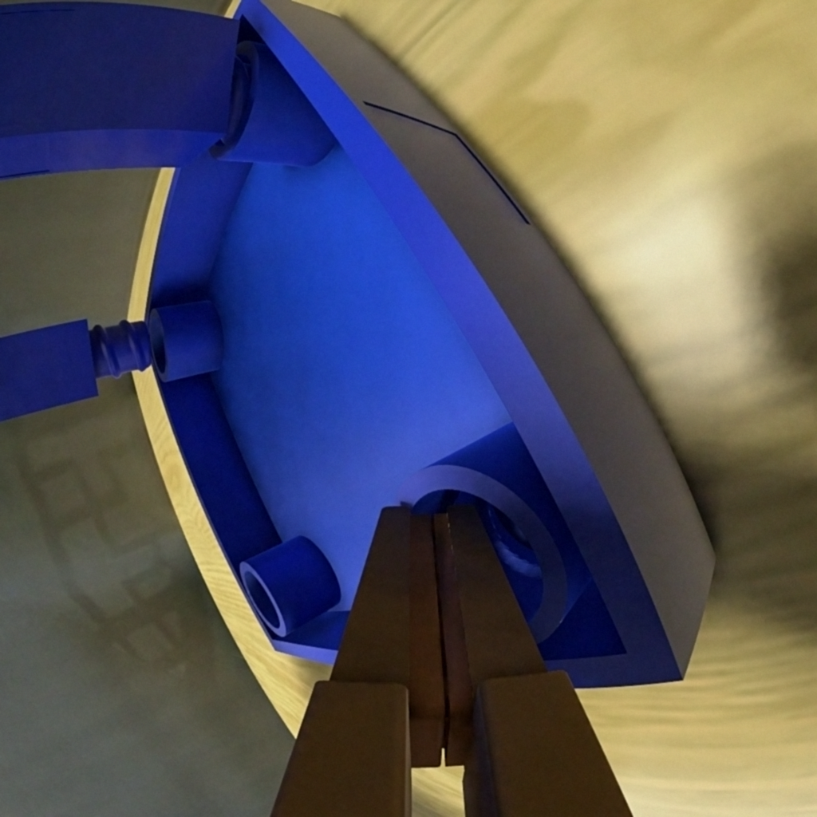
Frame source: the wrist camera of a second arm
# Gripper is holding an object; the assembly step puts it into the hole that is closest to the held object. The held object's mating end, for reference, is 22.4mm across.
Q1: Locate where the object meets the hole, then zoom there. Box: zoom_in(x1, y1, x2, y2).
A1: zoom_in(0, 220, 210, 430)
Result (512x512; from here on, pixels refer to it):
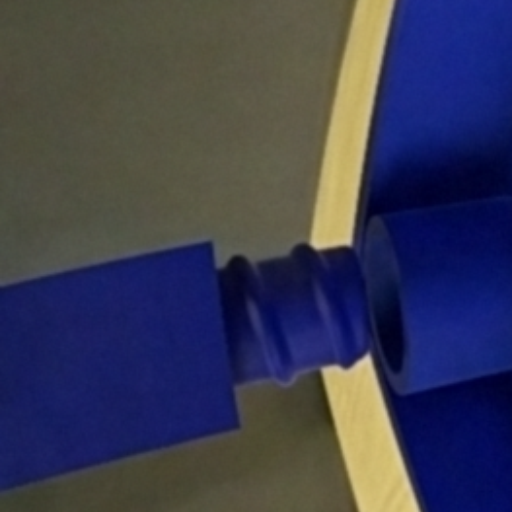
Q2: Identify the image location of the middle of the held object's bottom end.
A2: (358, 301)
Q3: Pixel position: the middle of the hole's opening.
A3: (385, 305)
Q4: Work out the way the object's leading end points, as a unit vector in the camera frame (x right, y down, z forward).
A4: [0.71, -0.22, 0.67]
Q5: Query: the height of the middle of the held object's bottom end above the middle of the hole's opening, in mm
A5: 4.7
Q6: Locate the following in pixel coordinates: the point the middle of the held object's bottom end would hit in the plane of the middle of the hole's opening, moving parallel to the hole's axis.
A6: (382, 296)
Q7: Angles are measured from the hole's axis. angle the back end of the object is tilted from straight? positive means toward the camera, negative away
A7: -2°
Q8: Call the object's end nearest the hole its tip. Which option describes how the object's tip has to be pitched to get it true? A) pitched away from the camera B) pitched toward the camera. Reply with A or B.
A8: A
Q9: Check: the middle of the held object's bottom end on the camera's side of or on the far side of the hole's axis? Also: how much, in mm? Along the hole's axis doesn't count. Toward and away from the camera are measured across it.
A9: 1.0 mm to the far side
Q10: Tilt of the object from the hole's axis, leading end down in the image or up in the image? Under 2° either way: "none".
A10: none
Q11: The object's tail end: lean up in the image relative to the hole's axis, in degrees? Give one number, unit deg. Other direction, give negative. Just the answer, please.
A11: +1
